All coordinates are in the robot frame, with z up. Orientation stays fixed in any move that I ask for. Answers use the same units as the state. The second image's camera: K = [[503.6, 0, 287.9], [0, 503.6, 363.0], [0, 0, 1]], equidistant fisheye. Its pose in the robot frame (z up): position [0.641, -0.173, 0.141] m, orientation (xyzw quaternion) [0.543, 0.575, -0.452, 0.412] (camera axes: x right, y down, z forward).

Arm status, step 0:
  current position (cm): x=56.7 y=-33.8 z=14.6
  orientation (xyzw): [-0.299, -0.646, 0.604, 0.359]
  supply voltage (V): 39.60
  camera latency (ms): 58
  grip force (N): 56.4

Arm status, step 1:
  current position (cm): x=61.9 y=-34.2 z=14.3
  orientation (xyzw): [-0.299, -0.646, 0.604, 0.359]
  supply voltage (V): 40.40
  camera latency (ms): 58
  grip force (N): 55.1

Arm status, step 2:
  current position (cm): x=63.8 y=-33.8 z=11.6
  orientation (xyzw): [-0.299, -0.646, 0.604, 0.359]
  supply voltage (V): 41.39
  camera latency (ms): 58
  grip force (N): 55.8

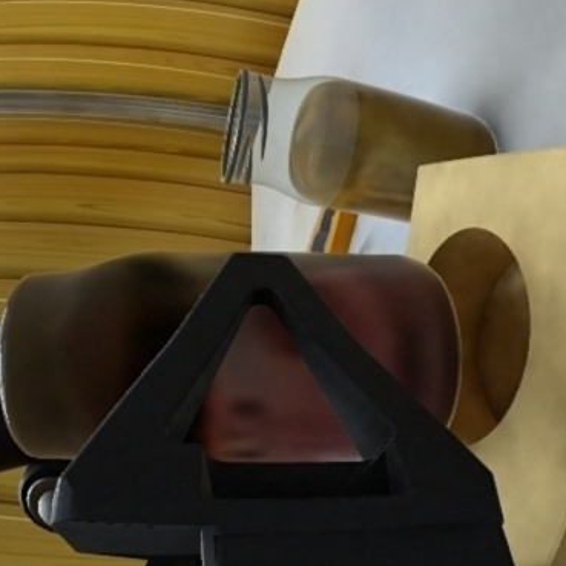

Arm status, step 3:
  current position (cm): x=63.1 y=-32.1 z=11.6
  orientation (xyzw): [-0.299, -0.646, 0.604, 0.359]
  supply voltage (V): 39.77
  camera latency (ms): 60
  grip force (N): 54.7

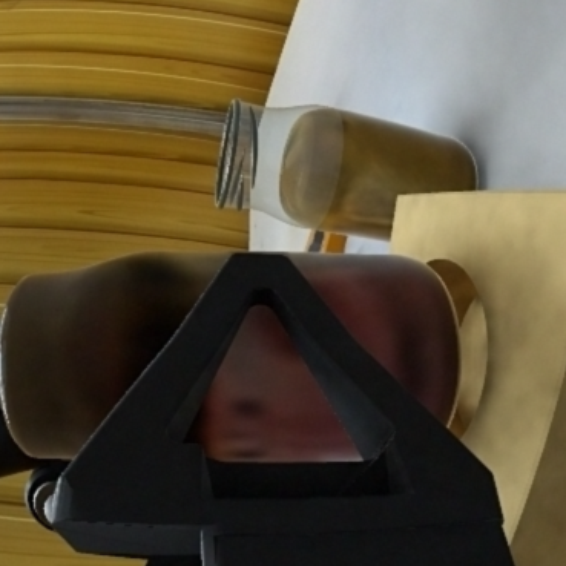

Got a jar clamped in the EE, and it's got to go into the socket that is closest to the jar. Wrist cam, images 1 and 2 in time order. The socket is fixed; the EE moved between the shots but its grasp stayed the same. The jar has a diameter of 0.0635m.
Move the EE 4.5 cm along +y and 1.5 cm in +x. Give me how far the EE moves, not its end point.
x=1.5 y=4.5 z=0.0
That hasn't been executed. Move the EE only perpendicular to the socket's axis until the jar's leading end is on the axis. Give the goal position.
x=63.1 y=-32.6 z=11.6
